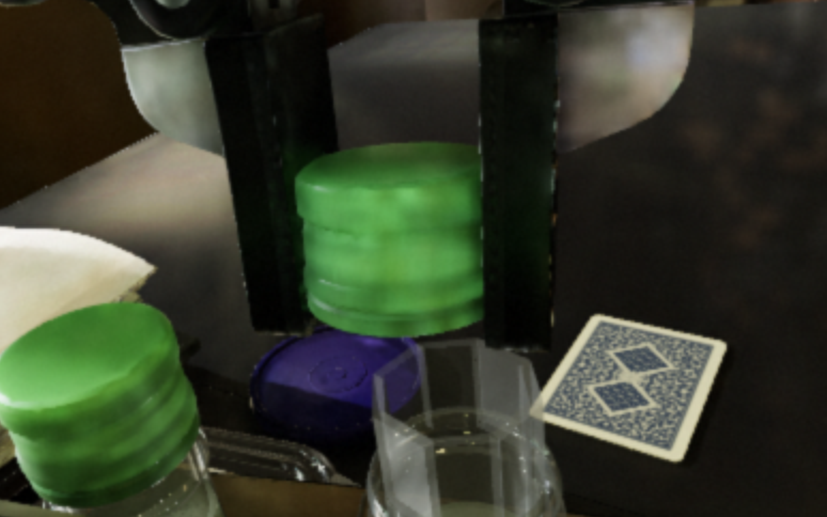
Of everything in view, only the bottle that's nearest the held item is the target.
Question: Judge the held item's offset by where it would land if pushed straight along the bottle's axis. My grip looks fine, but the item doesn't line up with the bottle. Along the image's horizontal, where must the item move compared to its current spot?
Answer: To the right of it.
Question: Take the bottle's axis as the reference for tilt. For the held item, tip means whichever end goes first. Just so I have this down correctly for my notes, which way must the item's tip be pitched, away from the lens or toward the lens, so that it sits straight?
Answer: Away
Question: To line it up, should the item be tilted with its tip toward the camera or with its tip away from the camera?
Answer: Tilt it 9° with its tip away from the camera.
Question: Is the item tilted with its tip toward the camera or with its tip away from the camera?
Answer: It's tilted 9° with its tip toward the camera.
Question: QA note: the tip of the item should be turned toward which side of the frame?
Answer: Right
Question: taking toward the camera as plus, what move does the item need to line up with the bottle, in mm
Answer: +12 mm
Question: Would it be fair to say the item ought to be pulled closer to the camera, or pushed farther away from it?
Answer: pulled
